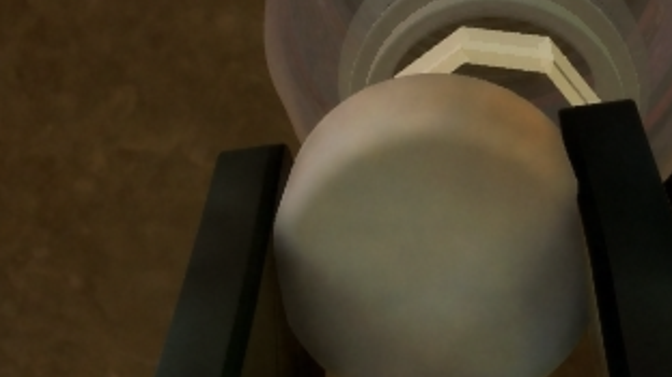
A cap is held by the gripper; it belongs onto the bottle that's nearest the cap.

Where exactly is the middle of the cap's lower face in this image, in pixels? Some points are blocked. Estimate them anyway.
(436, 216)

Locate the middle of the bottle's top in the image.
(492, 157)

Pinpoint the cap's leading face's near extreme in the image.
(440, 71)

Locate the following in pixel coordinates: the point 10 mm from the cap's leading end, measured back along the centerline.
(433, 270)

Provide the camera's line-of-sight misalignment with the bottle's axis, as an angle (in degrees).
24

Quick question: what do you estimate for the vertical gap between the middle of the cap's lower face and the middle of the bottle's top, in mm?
7

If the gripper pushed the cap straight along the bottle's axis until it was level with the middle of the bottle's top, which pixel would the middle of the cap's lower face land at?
(439, 182)

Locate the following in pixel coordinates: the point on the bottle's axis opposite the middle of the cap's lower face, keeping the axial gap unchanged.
(492, 190)

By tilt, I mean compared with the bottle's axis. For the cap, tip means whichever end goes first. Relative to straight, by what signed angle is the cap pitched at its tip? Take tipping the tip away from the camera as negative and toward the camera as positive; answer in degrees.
-2°

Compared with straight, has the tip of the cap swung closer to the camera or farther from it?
farther

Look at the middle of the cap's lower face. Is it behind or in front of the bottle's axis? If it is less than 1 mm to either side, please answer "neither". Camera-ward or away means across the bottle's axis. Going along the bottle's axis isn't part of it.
Behind

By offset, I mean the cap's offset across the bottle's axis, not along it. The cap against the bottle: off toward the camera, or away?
away
